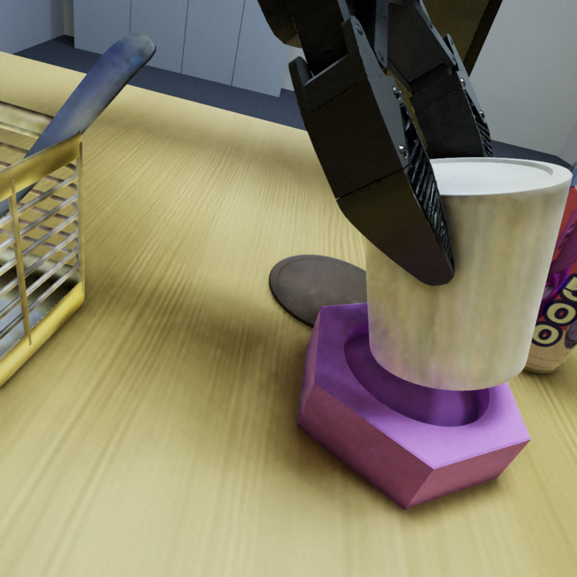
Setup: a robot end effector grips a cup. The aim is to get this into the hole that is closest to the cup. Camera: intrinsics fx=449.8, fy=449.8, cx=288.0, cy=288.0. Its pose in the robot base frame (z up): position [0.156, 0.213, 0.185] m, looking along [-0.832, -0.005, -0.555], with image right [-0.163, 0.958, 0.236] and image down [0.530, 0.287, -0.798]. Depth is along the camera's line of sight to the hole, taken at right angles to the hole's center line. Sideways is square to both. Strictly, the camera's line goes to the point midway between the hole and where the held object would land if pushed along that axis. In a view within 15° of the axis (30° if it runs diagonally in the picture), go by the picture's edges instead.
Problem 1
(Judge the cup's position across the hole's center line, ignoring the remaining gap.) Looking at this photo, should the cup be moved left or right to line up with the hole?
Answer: It should be moved left.

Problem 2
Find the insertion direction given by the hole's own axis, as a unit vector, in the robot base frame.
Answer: [0.00, 0.00, -1.00]

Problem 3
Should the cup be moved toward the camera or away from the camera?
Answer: toward the camera

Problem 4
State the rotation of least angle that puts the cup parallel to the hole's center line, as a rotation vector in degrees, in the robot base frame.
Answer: [-20, 8, 0]

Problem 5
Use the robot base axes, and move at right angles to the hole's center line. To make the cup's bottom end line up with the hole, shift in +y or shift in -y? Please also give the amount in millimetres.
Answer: 10.7 mm -y

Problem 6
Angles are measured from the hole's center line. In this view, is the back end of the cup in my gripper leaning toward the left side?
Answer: Yes

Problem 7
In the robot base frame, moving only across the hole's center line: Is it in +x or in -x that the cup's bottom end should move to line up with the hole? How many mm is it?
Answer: 4.4 mm +x
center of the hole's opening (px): (415,365)
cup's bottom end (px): (444,348)
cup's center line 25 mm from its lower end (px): (447,305)
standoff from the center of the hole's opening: 13.3 mm
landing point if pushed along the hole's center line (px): (434,365)
